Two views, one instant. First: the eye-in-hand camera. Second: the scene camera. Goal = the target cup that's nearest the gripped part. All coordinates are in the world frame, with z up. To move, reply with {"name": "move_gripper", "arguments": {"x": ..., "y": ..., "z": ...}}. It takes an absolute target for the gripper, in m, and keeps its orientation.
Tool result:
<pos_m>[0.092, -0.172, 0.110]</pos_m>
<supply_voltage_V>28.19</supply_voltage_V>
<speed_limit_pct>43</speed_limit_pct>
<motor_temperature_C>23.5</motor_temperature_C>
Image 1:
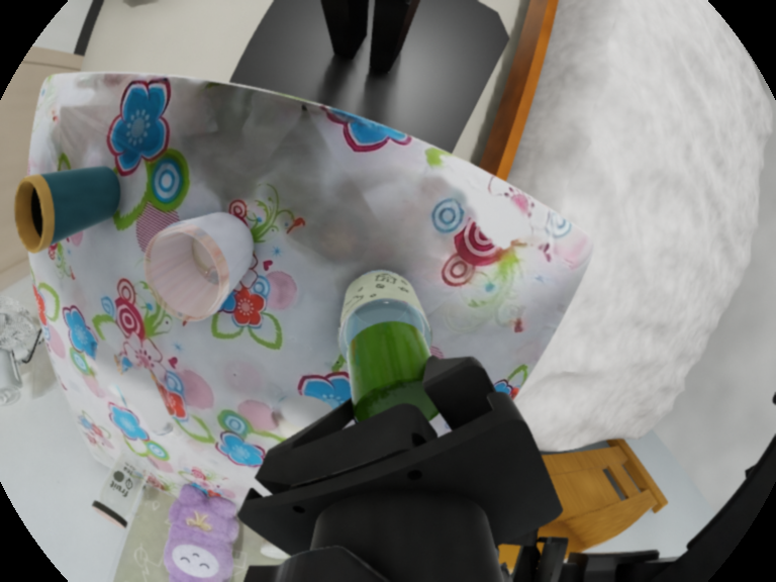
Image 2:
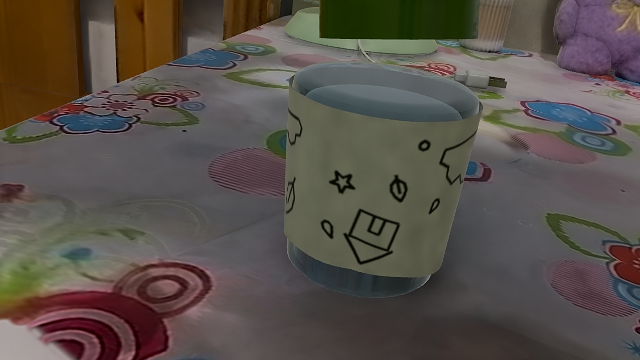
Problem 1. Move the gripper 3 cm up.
{"name": "move_gripper", "arguments": {"x": 0.092, "y": -0.172, "z": 0.140}}
